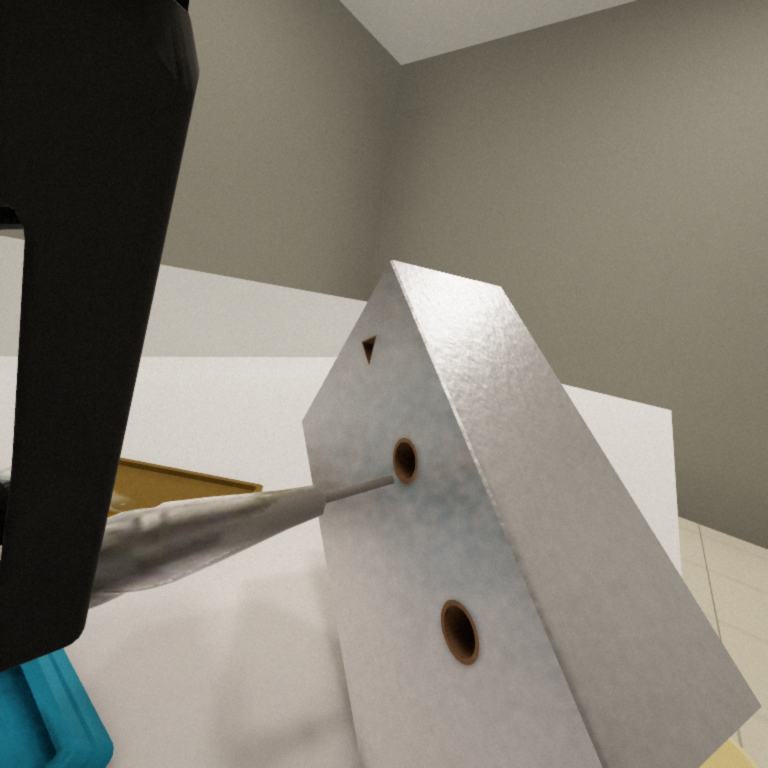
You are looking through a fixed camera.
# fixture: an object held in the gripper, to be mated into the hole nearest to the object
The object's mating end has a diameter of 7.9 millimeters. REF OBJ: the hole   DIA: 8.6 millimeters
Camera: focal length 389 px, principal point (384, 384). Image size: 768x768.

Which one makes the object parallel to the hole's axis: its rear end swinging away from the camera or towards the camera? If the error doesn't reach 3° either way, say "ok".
towards
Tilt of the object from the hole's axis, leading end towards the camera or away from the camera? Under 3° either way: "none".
towards
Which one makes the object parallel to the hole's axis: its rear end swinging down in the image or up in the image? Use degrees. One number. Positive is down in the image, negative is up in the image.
-9
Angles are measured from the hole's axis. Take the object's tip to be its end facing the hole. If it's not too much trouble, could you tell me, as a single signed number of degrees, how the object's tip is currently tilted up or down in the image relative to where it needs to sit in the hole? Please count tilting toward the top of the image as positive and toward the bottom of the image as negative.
+9°
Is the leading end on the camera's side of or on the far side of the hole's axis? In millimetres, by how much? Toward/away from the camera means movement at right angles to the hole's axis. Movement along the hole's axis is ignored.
far side, 2.6 mm
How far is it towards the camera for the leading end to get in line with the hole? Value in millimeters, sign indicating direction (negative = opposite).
2.6
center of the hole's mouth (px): (404, 460)
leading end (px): (392, 479)
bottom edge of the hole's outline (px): (406, 479)
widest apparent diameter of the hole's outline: 38 px
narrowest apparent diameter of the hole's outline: 20 px
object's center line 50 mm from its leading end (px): (143, 548)
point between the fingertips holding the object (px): (39, 613)
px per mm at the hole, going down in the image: 4.4
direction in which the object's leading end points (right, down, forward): [0.88, -0.13, 0.45]
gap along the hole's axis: 2.2 mm
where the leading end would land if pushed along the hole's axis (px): (400, 478)
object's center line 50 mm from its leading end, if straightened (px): (139, 500)
